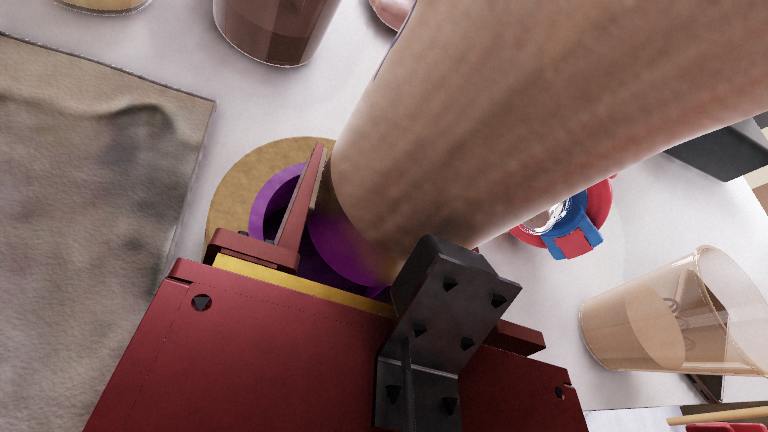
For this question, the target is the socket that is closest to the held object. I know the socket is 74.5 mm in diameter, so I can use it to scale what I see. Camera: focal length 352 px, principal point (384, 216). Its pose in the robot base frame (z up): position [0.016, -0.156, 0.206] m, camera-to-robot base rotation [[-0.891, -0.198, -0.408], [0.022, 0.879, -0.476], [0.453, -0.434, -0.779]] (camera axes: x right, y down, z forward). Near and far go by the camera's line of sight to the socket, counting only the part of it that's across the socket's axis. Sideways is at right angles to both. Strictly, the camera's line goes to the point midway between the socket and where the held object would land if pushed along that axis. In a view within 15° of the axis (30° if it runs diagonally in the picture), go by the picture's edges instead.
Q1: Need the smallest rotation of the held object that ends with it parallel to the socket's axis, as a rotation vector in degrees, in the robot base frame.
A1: [0, 0, 0]

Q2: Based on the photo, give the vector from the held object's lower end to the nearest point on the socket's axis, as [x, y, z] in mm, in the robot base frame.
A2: [16.9, 7.3, 0.0]

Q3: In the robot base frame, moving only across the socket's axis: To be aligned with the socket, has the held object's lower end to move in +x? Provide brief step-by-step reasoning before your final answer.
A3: Move right ≈ -9.0 mm, along [-0.80, 0.60, 0.00]
Move away from the camera ≈ -16.0 mm, along [-0.60, -0.80, 0.00]
x: -9.0 × -0.8 + -16.0 × -0.6 = 16.8 mm
Answer: Yes

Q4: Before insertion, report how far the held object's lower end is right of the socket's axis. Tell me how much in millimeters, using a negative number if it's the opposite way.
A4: 9.0

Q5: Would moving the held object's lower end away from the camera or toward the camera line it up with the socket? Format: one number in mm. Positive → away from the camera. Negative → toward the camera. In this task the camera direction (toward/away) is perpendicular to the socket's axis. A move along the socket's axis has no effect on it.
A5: -16.0

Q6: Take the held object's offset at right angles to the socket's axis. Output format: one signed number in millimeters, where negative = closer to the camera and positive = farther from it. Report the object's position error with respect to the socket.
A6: 16.0

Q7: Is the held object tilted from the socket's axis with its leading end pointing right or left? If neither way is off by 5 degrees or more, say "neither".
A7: neither

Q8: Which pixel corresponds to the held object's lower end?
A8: (369, 224)

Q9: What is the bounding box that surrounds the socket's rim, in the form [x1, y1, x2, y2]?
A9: [263, 170, 400, 304]

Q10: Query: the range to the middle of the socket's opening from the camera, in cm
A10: 18.3 cm

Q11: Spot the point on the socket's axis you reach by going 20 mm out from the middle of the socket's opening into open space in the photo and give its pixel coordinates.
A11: (352, 215)

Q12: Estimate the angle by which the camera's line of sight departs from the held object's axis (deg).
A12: 36 degrees

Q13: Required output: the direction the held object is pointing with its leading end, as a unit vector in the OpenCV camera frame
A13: [-0.46, 0.43, 0.78]

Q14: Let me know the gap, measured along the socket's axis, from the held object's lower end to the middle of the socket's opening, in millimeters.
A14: 1.8 mm

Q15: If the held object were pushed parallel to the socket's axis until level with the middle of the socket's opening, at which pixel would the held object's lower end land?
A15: (367, 225)

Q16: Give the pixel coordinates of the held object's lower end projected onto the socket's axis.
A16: (339, 231)
